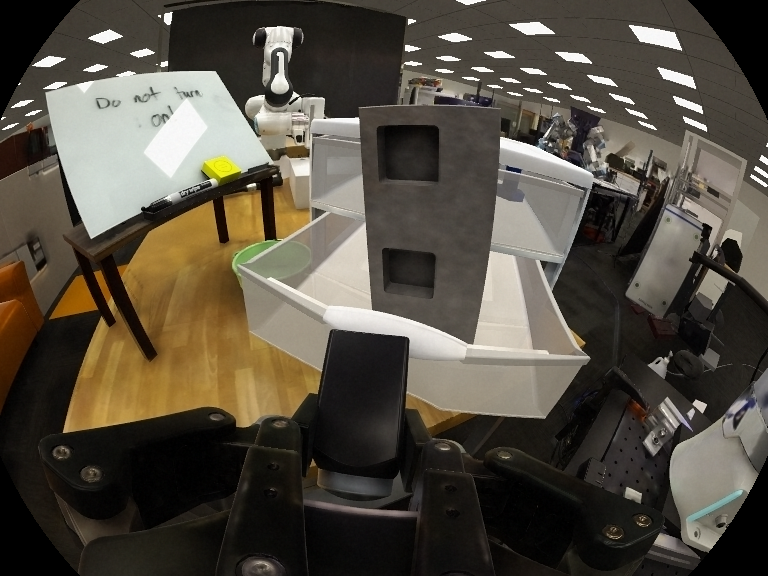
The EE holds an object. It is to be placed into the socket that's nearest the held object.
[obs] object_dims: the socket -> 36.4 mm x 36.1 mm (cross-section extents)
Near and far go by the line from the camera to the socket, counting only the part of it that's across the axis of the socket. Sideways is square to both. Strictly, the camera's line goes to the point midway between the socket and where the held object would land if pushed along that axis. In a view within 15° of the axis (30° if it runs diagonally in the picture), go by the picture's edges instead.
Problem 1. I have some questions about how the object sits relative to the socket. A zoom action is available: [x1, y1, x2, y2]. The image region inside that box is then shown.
[150, 170, 550, 570]
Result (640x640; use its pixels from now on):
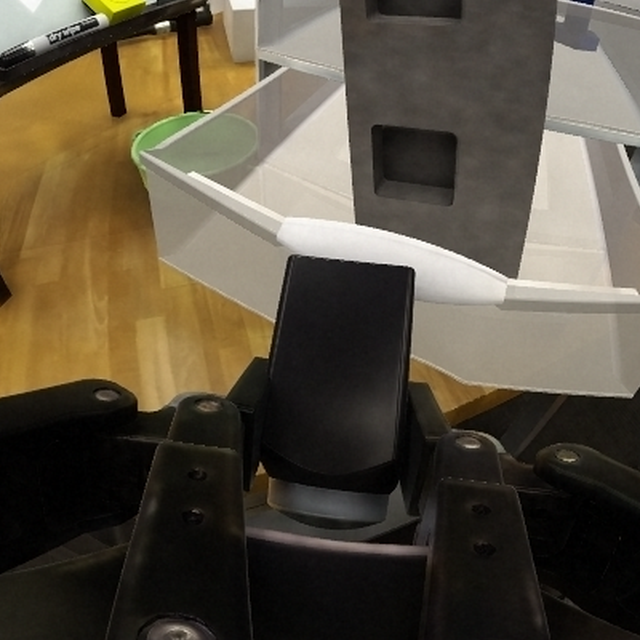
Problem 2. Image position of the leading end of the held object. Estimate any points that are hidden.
[353, 285]
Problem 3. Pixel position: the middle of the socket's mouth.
[413, 166]
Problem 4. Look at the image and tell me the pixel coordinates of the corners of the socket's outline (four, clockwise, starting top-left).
[370, 123], [457, 132], [453, 207], [374, 196]
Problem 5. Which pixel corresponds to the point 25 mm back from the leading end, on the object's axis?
[341, 365]
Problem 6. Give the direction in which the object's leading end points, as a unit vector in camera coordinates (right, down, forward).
[0.11, -0.81, 0.58]
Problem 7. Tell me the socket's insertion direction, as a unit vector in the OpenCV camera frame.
[0.31, -0.52, 0.80]
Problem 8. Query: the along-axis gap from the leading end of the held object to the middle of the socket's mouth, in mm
74
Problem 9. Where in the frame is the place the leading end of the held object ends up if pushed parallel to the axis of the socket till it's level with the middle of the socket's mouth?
[413, 167]
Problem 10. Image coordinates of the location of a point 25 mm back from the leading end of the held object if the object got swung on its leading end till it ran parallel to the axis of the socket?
[321, 348]
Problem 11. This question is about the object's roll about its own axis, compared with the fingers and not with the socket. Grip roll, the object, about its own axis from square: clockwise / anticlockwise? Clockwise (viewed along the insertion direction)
anticlockwise
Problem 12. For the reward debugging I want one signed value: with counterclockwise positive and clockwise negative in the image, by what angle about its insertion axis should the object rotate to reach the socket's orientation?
6°
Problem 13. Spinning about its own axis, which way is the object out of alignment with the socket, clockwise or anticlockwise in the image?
It's out clockwise.
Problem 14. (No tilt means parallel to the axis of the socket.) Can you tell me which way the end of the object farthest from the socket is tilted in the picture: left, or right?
Right
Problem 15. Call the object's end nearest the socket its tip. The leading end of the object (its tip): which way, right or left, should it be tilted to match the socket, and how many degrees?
Right, 17°
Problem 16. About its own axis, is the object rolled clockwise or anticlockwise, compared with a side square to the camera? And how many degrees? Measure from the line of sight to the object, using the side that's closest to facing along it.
6° anticlockwise
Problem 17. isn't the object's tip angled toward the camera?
yes
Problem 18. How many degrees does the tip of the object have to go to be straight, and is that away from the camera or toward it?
17°, away from the camera
